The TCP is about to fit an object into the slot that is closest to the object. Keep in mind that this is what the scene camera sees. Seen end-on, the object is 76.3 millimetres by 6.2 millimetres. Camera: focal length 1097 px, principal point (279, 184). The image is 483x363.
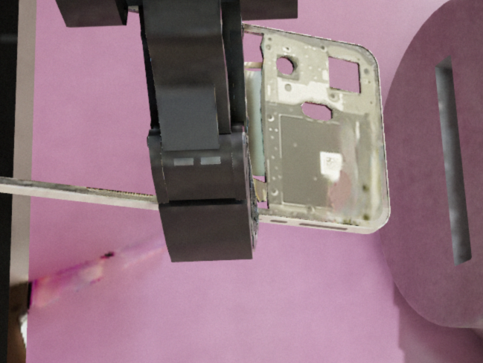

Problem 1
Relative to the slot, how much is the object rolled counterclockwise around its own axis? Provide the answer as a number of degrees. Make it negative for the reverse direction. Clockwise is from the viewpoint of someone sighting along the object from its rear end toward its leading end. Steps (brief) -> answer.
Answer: Across its leading end, its midline runs from (374, 60) to (387, 223)
Matched to the slot, that would run from (377, 57) to (385, 225)
So it's rolled about 4° counterclockwise
Final answer: 4
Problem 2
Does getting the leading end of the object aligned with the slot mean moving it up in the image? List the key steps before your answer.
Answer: Leading end at (381, 139), slot at (452, 158)
Gap along the axis ≈ 27.3 mm
Pushed straight in, it lands at (442, 146)
Its miss has a component of 11.2 px up in the image
Scale that way ≈ 2.59 px/mm
Offset = 11.2 / 2.59 = 4.3 mm
Final answer: No
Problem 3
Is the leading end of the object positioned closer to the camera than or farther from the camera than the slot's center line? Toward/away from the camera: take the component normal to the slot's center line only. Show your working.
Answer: Leading end at (381, 139), slot at (452, 158)
Gap along the axis ≈ 27.3 mm
Pushed straight in, it lands at (442, 146)
Its miss has a component of 11.0 px farther from the camera
Scale that way ≈ 1.36 px/mm
Offset = 11.0 / 1.36 = 8.1 mm
Final answer: Farther
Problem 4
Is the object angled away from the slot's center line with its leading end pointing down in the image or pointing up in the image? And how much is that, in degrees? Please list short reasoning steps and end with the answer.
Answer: Leading end at (381, 139)
50 mm back along its center line: (259, 120)
If it were straight, that would be at (259, 126)
The difference has a component of 5.2 px up in the image
At about 2.76 px/mm, that's 5.2 / 2.76 = 1.9 mm
Its rear end leans asin(1.9 / 50) = 2° that way, so its leading end points down in the image
Final answer: Down, 2 deg
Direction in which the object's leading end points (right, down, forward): [0.92, 0.12, 0.38]
